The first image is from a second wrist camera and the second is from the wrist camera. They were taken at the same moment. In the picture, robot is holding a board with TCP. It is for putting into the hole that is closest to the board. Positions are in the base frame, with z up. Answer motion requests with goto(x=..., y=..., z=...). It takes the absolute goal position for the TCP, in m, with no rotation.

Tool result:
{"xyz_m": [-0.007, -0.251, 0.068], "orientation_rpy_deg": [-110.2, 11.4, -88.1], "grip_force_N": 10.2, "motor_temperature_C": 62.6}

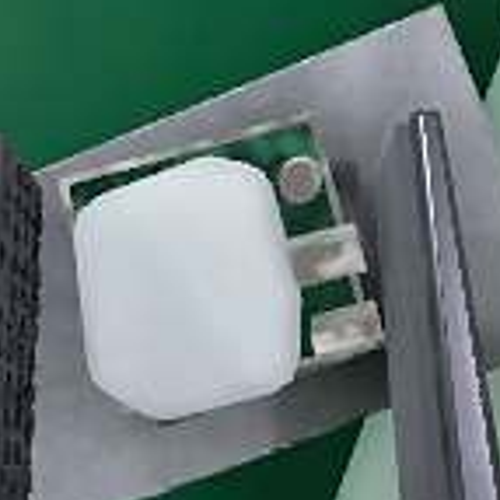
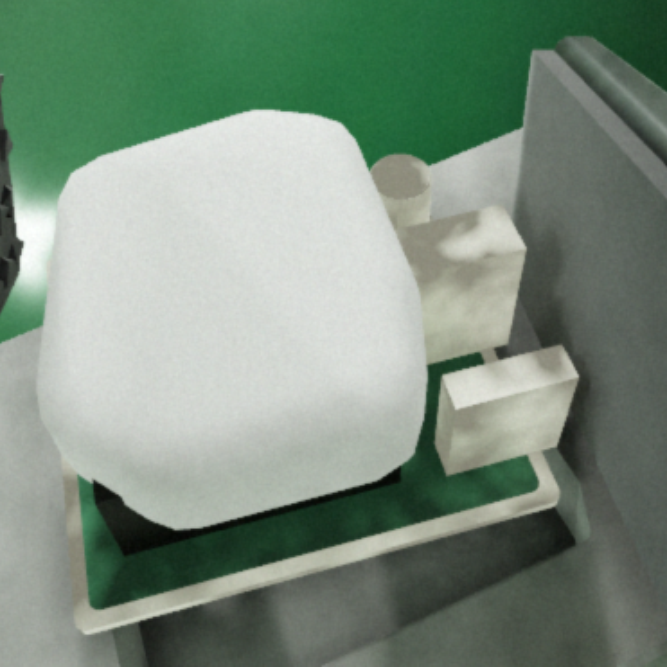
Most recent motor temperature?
62.6 C
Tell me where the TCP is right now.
[-0.007, -0.251, 0.068]
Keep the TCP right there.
goto(x=-0.007, y=-0.251, z=0.068)
